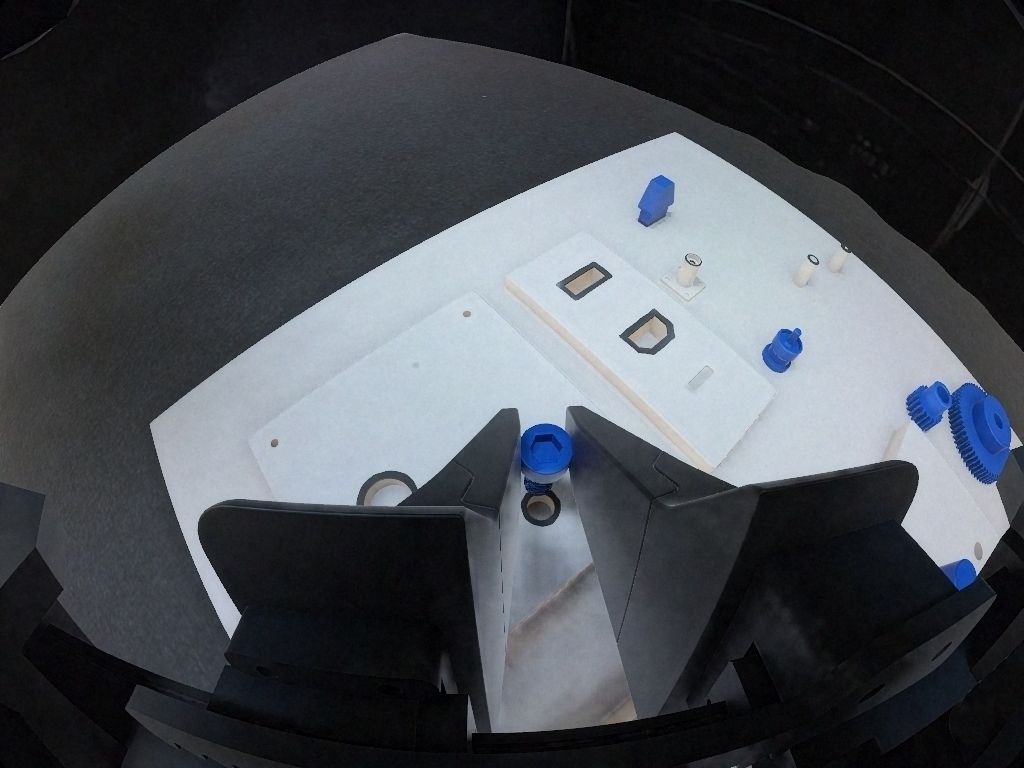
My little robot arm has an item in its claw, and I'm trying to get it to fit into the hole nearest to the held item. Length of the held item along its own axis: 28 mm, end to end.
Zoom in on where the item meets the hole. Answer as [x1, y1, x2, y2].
[470, 400, 600, 530]
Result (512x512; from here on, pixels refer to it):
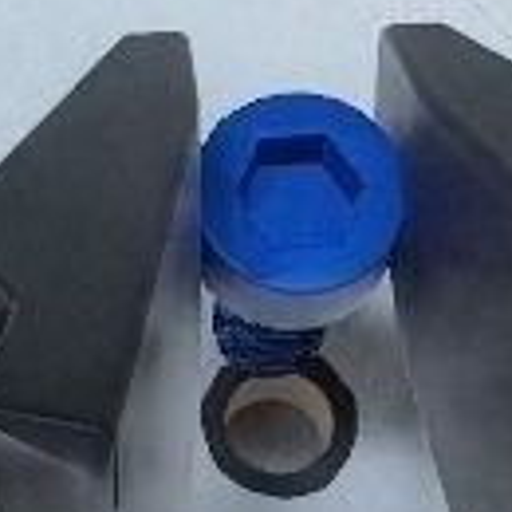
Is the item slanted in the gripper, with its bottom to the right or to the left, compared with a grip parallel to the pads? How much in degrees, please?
0 degrees
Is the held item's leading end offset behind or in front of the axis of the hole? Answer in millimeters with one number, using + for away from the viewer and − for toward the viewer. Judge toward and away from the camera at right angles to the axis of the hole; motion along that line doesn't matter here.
3.1
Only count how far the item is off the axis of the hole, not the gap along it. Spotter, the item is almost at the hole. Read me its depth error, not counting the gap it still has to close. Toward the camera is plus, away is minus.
-3.1 mm
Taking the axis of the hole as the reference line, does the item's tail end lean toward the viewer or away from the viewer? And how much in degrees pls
1 degree toward
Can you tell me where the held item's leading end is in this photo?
[268, 325]
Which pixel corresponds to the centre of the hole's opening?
[279, 420]
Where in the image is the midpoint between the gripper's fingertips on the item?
[261, 107]
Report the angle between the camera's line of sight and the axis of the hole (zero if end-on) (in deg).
15
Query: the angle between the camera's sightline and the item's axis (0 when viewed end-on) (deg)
17
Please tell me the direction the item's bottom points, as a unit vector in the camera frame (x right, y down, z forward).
[0.00, 0.49, 0.87]
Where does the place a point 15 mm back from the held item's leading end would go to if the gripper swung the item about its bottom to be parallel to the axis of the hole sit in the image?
[283, 258]
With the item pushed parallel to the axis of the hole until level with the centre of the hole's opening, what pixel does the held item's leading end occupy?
[256, 376]
